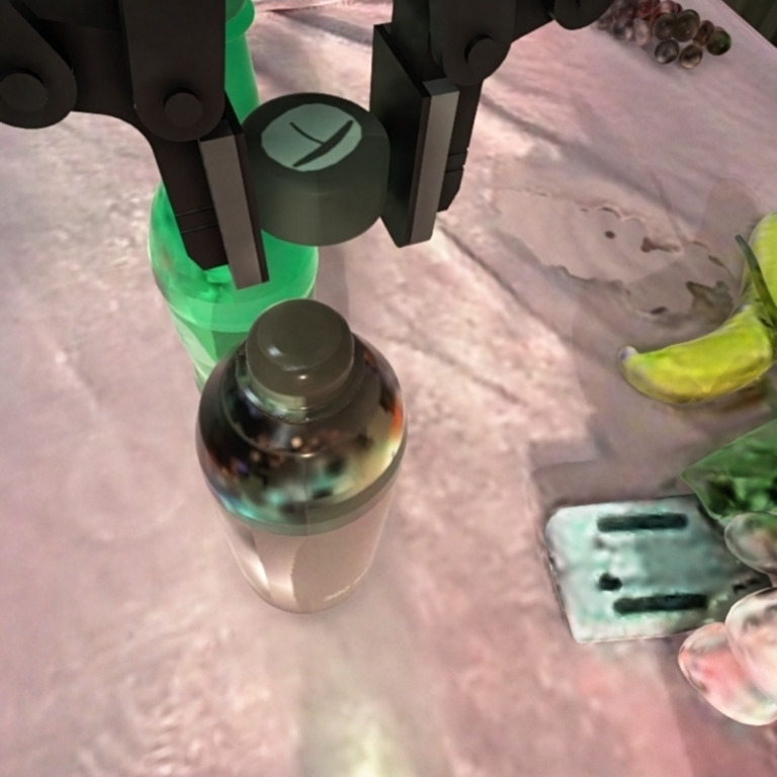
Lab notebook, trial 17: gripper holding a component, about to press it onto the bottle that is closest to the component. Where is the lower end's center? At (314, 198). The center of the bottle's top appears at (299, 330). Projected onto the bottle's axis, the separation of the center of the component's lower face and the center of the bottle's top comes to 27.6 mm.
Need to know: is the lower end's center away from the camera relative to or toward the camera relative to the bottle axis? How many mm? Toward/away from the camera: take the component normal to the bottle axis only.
Away, 13.6 mm
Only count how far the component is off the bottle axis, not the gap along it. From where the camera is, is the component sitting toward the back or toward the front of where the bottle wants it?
back
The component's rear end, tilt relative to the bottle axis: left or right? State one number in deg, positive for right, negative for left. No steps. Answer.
0
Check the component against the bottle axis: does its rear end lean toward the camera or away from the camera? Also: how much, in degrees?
Toward, 1°
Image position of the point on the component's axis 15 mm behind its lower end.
(311, 137)
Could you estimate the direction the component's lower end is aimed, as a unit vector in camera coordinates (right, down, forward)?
[-0.07, 0.50, 0.86]
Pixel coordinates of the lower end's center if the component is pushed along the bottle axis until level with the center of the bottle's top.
(318, 284)
